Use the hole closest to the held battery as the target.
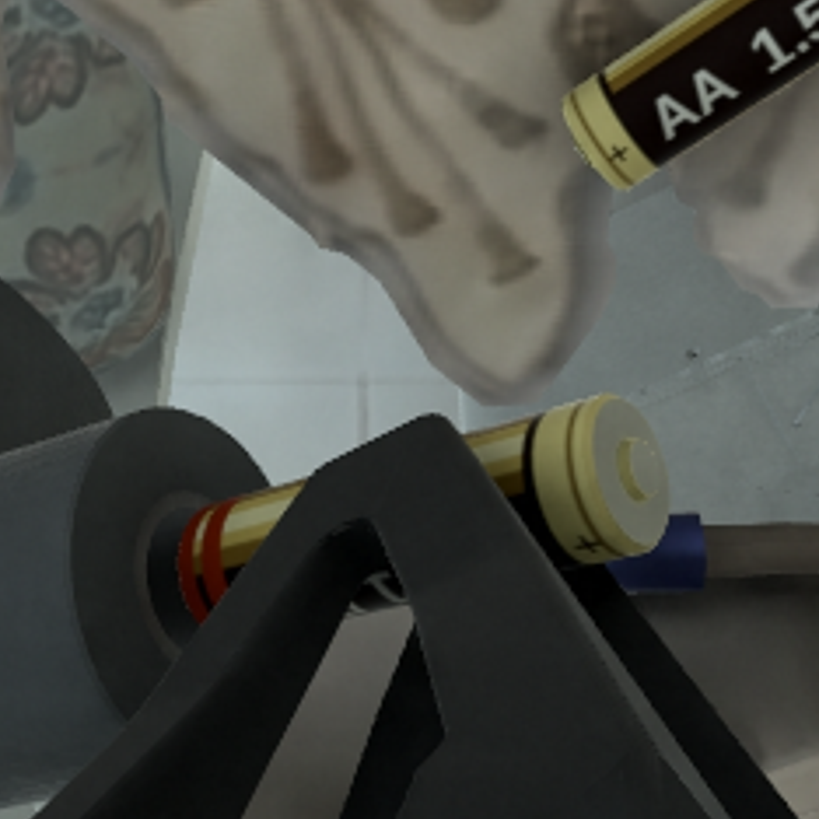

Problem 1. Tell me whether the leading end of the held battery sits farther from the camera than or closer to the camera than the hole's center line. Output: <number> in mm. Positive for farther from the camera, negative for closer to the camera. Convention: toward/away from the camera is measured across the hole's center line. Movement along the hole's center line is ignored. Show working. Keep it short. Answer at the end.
Leading end at (221, 573), hole at (197, 581)
Gap along the axis ≈ 1.5 mm
Pushed straight in, it lands at (210, 576)
Its miss has a component of 13.3 px farther from the camera
Scale that way ≈ 6.22 px/mm
Offset = 13.3 / 6.22 = 2.1 mm
Answer: 2.1

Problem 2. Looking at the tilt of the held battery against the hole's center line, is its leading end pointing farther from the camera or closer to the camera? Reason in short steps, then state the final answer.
Leading end at (221, 573)
50 mm back along its center line: (644, 468)
If it were straight, that would be at (658, 463)
The difference has a component of 13.9 px closer to the camera
At about 4.55 px/mm, that's 13.9 / 4.55 = 3.1 mm
Its back end leans asin(3.1 / 50) = 4° that way, so its leading end points farther from the camera
Answer: farther
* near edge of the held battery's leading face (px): (174, 585)
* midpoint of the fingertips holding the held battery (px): (446, 499)
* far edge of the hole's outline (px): (242, 570)
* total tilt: 3°
